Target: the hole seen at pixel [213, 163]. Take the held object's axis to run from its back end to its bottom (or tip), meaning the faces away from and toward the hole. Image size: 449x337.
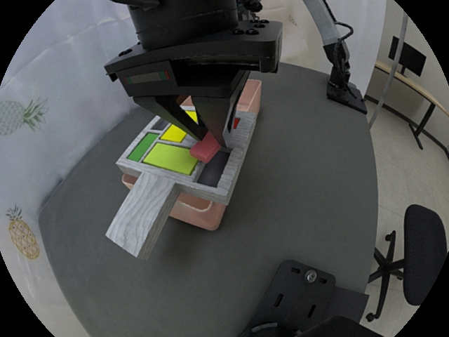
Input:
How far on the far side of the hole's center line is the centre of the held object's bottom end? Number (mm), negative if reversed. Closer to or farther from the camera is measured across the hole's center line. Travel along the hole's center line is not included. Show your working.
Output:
Bottom at (212, 144), hole at (213, 163)
Gap along the axis ≈ 5.3 mm
Pushed straight in, it lands at (213, 148)
Its miss has a component of 14.7 px away from the camera
Scale that way ≈ 0.79 px/mm
Offset = 14.7 / 0.79 = 18.6 mm
Answer: 18.6

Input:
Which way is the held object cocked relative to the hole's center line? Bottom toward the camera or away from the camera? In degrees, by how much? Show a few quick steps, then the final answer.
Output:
If it were straight, the held object would be seen about 47° from end-on
It's seen about 47° from end-on
Its back end leans 47 - 47 = 0°
Answer: 0°

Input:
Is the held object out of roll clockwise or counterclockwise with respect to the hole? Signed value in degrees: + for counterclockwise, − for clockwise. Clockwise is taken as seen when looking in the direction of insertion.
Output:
-14

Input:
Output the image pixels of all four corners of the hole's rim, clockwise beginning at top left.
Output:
(211, 143), (233, 147), (216, 187), (191, 181)

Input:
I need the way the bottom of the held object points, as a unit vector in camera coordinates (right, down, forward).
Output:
[0.09, 0.61, 0.79]

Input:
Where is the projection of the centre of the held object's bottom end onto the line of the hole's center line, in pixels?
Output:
(212, 159)

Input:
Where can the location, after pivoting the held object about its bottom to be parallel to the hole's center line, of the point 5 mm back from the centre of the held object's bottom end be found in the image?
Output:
(211, 140)
